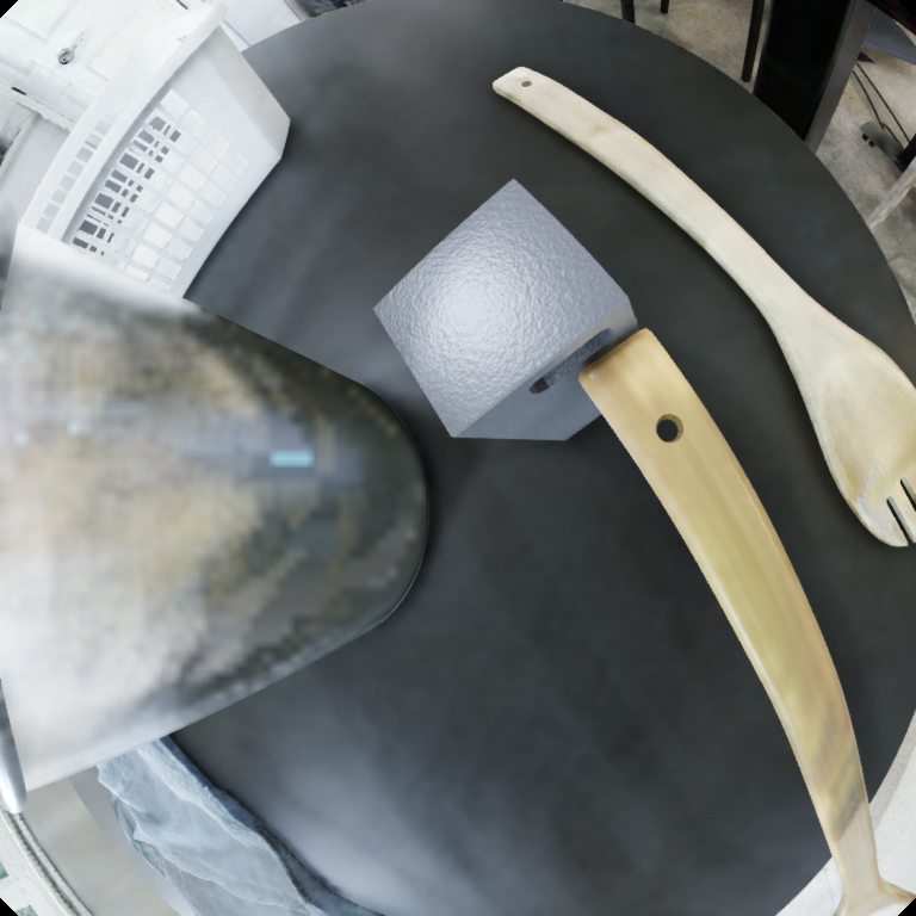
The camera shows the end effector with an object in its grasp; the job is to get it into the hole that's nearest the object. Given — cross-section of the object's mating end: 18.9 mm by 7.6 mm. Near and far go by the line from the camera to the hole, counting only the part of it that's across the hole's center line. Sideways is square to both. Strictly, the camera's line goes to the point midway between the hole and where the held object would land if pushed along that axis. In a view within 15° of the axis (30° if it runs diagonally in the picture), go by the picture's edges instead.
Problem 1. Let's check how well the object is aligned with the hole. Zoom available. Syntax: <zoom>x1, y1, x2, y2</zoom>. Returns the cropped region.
<zoom>390, 260, 820, 690</zoom>
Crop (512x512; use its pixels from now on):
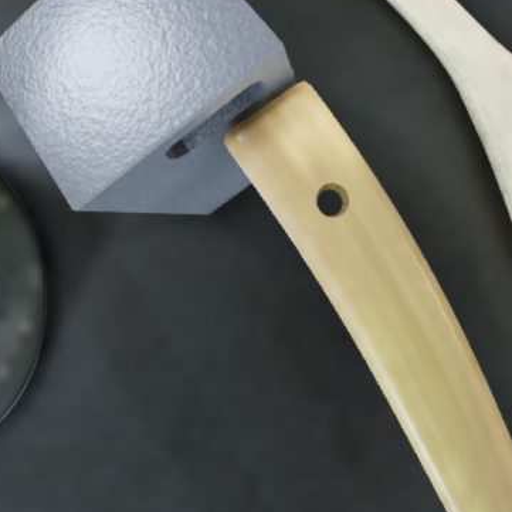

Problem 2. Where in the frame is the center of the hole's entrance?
[216, 121]

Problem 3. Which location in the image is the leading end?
[262, 108]

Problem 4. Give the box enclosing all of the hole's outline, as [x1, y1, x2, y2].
[165, 81, 265, 158]

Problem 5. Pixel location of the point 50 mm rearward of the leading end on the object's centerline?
[417, 349]

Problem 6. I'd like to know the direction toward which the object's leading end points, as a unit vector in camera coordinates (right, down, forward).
[-0.50, -0.83, 0.23]

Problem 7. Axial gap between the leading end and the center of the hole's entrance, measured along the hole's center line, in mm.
1.1 mm

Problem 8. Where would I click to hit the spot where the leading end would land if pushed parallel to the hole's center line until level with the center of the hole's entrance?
[259, 103]

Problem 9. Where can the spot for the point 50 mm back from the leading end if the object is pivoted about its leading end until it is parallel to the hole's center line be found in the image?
[419, 349]

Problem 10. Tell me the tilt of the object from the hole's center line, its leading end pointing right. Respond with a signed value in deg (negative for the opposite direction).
0

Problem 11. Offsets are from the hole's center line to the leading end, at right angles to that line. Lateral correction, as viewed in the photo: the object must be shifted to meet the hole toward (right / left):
Left

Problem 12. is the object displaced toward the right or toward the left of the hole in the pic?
toward the right

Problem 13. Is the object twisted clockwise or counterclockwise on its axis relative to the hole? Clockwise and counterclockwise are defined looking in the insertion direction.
clockwise

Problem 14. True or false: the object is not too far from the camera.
False
